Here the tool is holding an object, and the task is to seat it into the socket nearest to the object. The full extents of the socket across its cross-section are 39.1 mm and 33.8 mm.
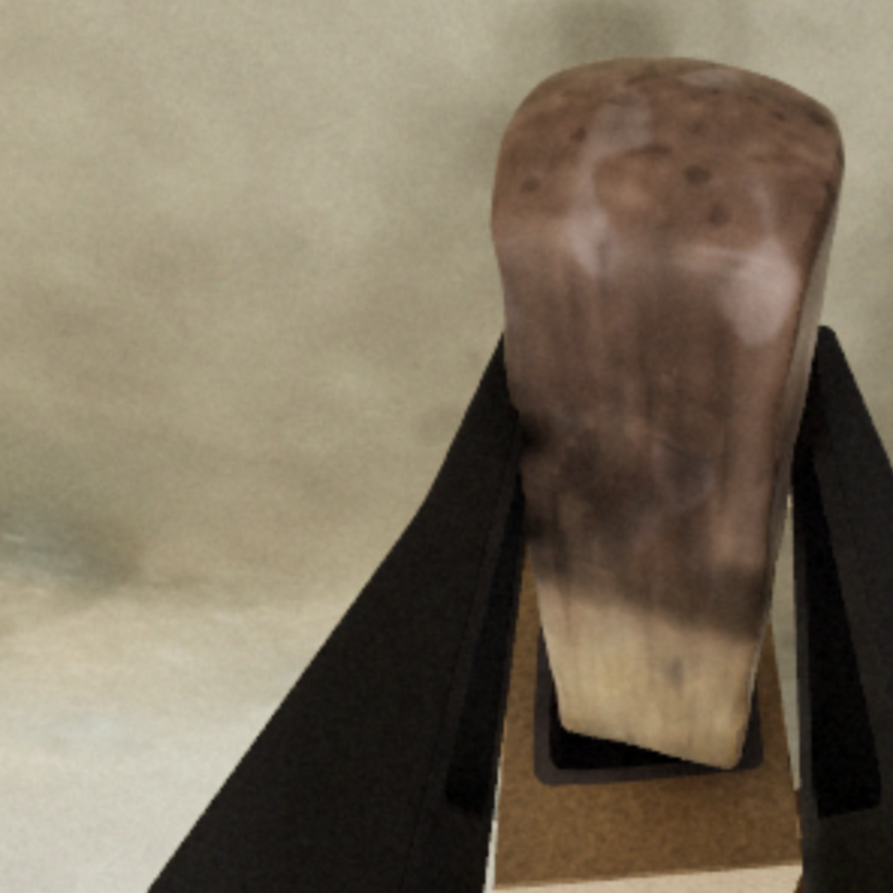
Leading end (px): x=665, y=676
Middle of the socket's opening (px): x=646, y=680
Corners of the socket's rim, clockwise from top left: x=553, y=609, x=732, y=600, x=749, y=758, x=548, y=772
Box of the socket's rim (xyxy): [548, 600, 749, 772]
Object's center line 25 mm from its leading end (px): x=665, y=623
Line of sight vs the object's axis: 21°
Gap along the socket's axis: 2.2 mm
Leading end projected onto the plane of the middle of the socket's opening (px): x=665, y=680
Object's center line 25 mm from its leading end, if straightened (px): x=668, y=616
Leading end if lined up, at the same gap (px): x=646, y=676
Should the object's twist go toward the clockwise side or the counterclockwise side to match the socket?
counterclockwise
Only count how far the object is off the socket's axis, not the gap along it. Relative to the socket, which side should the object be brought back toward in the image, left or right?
Left
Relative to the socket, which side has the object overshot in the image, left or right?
Right
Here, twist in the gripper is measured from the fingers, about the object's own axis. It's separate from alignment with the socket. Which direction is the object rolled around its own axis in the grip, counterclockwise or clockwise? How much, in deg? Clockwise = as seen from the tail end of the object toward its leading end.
14° clockwise
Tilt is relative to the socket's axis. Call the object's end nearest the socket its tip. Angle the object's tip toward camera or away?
toward
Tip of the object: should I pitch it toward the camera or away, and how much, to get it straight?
Toward, 3°
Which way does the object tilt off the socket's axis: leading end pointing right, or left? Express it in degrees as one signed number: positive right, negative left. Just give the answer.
+1
